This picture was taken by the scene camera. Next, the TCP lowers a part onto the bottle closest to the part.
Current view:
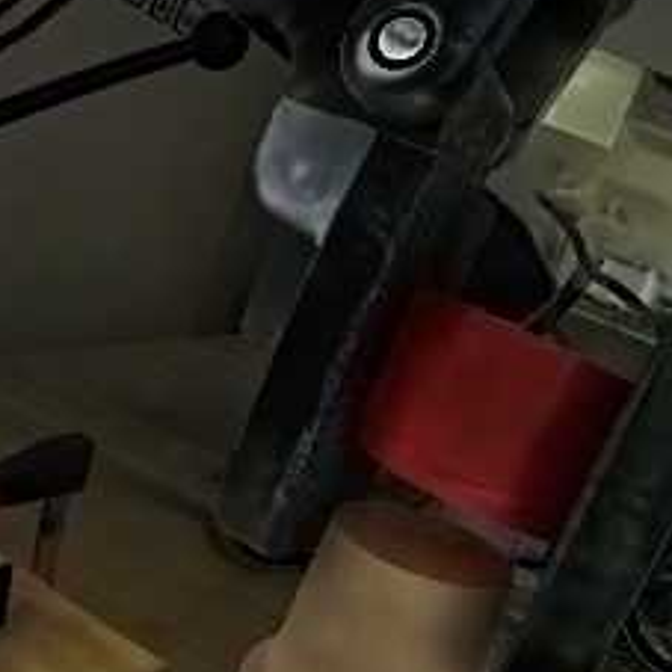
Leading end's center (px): x=472, y=489
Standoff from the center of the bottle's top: 5.3 mm
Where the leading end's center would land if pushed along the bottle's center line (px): x=453, y=539
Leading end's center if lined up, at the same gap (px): x=444, y=488

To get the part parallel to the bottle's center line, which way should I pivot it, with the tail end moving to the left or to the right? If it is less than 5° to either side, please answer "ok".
ok

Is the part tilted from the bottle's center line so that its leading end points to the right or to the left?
Left
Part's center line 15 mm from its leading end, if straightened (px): x=529, y=339
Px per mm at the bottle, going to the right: 10.9
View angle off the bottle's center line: 71°

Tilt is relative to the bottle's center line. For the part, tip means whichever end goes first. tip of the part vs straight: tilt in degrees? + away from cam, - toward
-6°

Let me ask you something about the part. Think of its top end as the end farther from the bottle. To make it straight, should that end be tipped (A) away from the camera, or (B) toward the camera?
B
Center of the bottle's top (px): x=425, y=540
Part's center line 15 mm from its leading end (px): x=539, y=343

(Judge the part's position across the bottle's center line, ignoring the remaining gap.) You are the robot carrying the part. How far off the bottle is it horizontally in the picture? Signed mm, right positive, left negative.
+2.4 mm

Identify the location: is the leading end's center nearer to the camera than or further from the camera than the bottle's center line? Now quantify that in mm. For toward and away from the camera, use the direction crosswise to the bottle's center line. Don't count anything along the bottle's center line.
Further, 3.1 mm

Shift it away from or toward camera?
Toward
